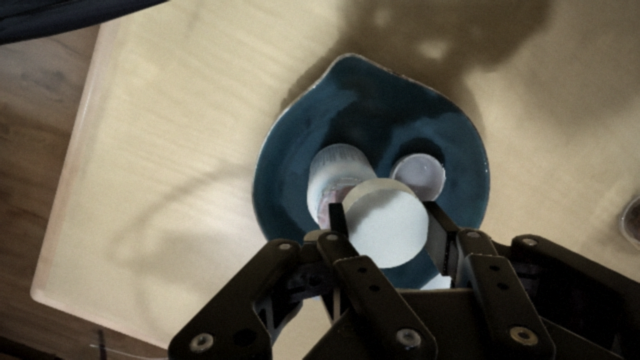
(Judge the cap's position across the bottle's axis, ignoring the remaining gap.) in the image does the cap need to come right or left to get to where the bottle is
left
